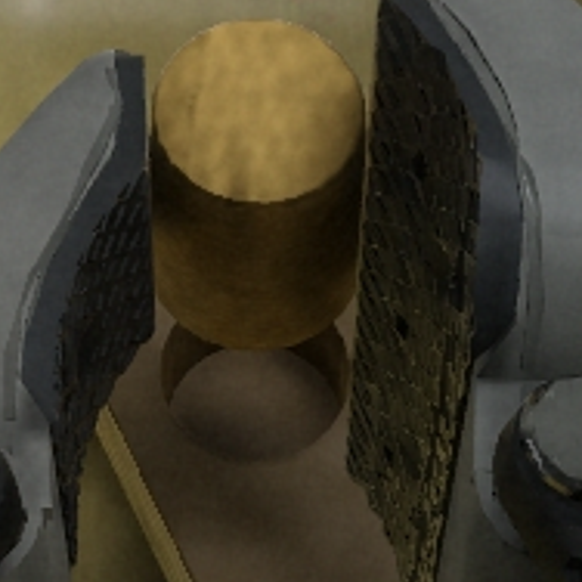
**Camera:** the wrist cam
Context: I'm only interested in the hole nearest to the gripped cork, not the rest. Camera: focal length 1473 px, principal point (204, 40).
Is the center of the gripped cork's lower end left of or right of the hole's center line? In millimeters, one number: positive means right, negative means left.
-0.2
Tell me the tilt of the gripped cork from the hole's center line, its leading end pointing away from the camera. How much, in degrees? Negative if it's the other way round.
6.3
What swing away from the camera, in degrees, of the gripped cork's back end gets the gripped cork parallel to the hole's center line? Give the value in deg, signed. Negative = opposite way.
6.3
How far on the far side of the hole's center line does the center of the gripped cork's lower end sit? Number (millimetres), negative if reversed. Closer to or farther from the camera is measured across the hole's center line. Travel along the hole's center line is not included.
-3.7
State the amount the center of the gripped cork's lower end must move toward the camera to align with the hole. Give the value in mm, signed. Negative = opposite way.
-3.7
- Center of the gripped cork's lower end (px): (254, 245)
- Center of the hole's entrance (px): (254, 368)
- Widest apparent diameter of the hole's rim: 191 px
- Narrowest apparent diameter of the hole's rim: 178 px
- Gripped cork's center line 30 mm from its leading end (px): (258, 108)
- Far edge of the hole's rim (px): (255, 282)
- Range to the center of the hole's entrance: 18.6 cm
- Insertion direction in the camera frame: [0.02, 0.59, 0.80]
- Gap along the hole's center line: 38.2 mm
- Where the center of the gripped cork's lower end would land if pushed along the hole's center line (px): (253, 397)
